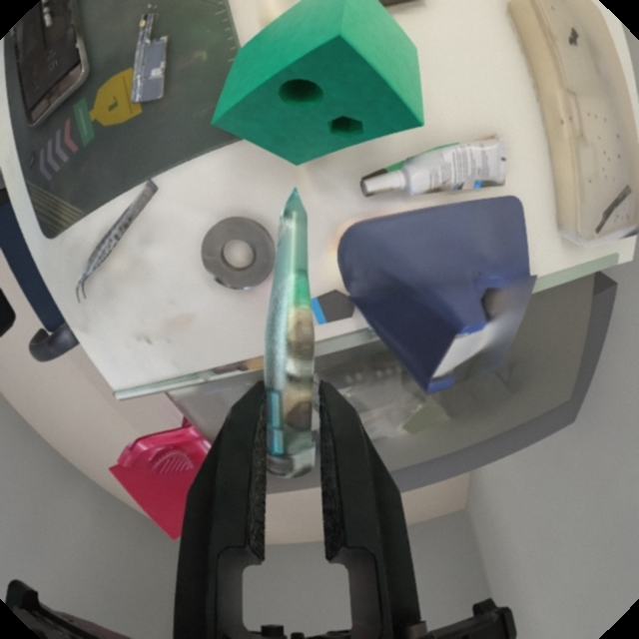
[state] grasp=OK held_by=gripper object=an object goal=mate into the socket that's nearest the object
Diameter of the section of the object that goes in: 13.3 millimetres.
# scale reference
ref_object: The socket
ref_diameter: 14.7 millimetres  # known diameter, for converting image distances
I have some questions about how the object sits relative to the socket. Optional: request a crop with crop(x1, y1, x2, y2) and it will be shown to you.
crop(140, 30, 520, 410)
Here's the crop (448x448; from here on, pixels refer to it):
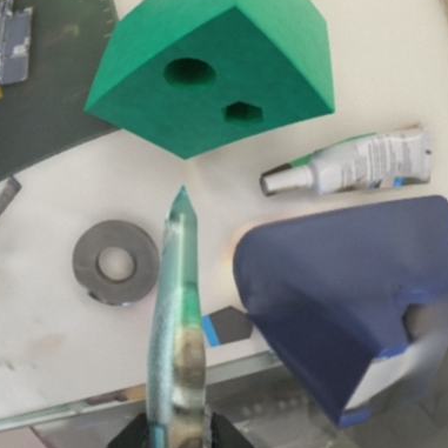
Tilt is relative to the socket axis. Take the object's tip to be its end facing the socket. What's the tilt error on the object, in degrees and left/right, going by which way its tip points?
4.7° left
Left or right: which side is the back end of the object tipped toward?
Right
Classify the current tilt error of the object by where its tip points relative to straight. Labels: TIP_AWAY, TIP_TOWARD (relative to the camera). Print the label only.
TIP_TOWARD
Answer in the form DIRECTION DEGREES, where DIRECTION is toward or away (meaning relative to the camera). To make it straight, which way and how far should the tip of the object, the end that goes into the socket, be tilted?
away 5.9
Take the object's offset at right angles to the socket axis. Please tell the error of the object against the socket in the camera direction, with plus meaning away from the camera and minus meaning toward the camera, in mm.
+5.2 mm
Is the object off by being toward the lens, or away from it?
Away from the lens, 5.2 mm.
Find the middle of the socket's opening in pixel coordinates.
[189, 75]
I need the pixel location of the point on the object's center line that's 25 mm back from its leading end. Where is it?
[178, 280]
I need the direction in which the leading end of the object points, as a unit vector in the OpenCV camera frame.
[0.04, -0.99, -0.12]
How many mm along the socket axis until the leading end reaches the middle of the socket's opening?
32.8 mm
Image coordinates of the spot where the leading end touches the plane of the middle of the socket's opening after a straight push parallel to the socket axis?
[198, 88]
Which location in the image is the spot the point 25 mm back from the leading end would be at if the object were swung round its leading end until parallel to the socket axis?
[170, 278]
